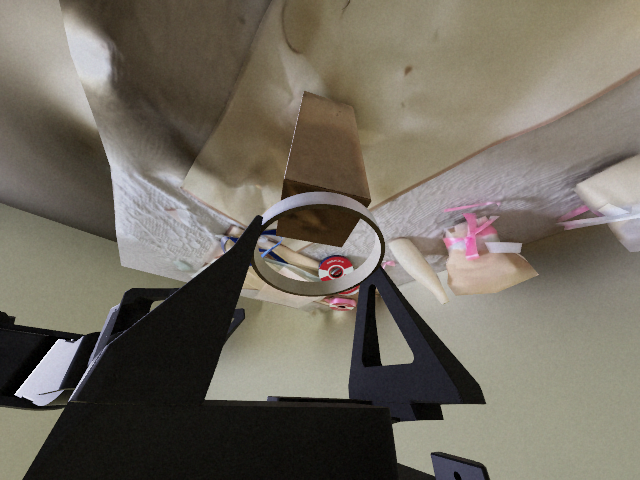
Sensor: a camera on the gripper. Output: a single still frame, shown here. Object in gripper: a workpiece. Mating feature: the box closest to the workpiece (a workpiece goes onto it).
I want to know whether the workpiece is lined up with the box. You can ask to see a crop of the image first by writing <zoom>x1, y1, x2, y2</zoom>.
<zoom>230, 120, 440, 330</zoom>
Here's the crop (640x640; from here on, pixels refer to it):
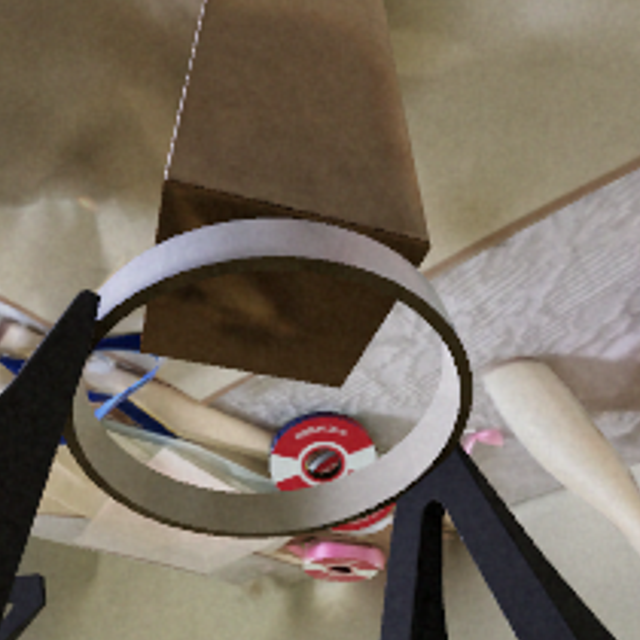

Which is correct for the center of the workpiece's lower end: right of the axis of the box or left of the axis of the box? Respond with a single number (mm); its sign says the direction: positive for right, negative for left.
0.2

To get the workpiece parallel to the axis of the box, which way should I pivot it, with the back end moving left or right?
left

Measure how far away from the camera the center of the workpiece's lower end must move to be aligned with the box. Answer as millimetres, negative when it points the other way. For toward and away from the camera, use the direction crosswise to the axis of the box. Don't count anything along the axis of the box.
11.5

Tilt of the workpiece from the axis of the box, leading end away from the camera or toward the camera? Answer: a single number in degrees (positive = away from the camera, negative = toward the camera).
11

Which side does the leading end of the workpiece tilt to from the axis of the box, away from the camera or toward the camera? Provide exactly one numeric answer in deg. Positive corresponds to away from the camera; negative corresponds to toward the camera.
11

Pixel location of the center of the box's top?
(269, 306)

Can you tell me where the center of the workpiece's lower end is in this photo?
(266, 388)

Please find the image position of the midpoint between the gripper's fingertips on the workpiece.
(277, 386)

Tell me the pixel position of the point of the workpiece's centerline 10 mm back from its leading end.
(268, 423)

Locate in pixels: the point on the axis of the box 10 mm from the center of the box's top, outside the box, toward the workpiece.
(267, 335)

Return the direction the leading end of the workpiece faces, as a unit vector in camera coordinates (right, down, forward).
[-0.06, -0.68, 0.73]

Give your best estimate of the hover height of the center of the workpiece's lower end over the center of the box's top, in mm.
34.1 mm

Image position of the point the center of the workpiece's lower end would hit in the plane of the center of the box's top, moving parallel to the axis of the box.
(271, 275)
